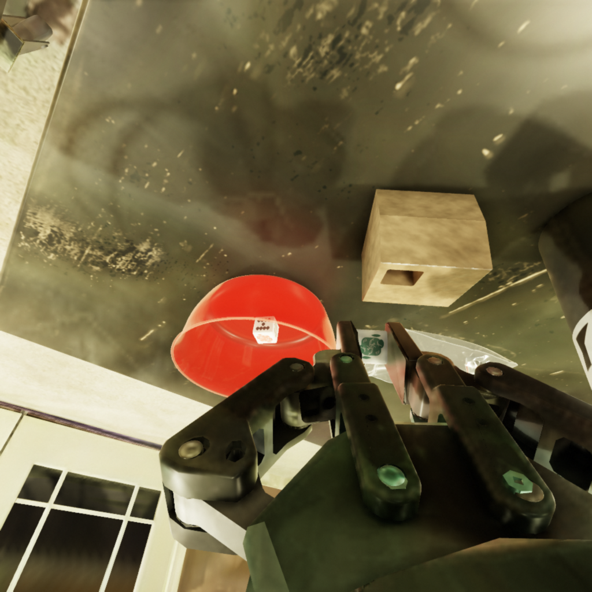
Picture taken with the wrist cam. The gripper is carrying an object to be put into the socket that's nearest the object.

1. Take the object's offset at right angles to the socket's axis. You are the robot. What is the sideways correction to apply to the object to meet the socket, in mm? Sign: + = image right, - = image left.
+16.6 mm
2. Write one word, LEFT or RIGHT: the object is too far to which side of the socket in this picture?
LEFT
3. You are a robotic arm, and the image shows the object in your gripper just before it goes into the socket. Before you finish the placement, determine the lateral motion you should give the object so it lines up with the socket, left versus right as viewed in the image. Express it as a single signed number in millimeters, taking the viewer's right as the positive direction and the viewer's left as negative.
+16.6 mm
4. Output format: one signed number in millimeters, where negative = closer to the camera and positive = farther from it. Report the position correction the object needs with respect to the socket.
-4.5
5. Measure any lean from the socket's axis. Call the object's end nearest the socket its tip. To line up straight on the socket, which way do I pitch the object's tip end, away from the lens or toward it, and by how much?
Away from the lens, 11°
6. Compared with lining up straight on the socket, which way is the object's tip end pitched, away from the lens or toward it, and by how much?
Toward the lens, 11°
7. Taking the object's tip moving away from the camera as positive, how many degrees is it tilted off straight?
-11°
